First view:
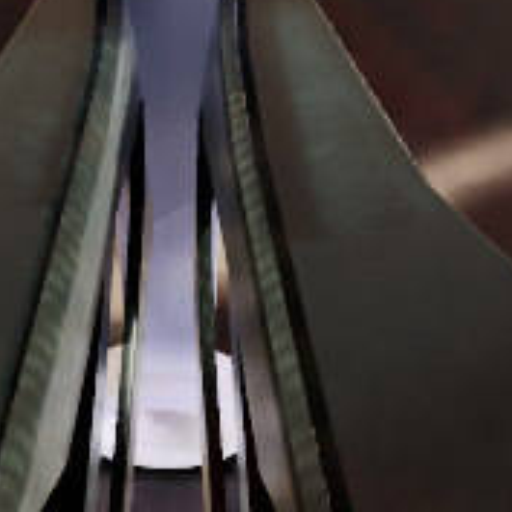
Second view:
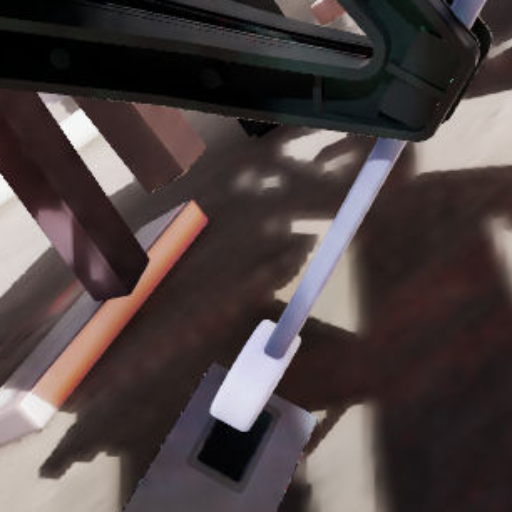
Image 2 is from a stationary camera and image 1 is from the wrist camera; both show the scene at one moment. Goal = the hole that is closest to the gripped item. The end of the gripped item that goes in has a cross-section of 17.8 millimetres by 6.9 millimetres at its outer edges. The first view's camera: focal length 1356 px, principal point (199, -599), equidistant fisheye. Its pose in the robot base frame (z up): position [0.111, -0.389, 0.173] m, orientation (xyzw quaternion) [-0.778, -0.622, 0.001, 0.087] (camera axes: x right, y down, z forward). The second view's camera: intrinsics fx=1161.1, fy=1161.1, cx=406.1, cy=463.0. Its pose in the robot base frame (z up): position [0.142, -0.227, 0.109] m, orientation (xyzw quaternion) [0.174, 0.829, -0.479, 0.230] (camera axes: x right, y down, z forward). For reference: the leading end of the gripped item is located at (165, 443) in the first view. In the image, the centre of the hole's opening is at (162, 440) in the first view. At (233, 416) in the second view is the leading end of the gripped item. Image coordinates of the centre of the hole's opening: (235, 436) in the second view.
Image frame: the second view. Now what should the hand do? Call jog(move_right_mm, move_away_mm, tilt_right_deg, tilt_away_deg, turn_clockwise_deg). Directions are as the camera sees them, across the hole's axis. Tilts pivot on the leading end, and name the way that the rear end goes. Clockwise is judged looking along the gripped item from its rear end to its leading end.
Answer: jog(1.9, 0.0, -1, -7, -3)
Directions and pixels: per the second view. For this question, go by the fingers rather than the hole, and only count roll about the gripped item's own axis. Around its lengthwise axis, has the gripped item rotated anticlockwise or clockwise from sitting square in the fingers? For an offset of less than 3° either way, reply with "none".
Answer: none
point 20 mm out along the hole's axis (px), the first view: (183, 360)
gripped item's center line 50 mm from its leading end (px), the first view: (157, 181)
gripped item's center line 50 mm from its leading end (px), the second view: (373, 161)
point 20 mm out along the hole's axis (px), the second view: (281, 351)
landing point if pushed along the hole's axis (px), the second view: (225, 430)
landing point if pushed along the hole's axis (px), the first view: (162, 455)
